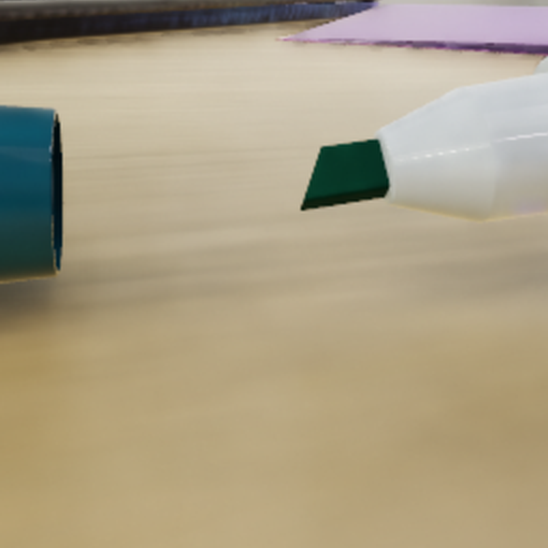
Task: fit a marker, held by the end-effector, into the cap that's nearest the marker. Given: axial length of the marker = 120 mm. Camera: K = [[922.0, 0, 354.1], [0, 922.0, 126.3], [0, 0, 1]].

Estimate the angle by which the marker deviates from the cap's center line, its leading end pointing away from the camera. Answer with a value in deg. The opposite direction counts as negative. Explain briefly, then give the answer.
If it were straight, the marker would be seen about 100° from end-on
It's seen about 100° from end-on
Its back end leans 100 - 100 = 0°
Answer: 0
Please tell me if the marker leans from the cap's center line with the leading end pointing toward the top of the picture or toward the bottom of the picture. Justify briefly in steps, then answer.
Leading end at (297, 191)
20 mm back along its center line: (517, 157)
If it were straight, that would be at (519, 185)
The difference has a component of 27.6 px toward the top of the picture
At about 11.25 px/mm, that's 27.6 / 11.25 = 2.5 mm
Its back end leans asin(2.5 / 20) = 7° that way, so its leading end points toward the bottom of the picture
Answer: Down
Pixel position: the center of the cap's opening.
(57, 192)
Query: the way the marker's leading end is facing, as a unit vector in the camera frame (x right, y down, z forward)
[-0.96, 0.13, -0.24]
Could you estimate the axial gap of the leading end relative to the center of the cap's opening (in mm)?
19.4 mm
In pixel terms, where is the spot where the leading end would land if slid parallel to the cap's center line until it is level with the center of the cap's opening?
(54, 198)
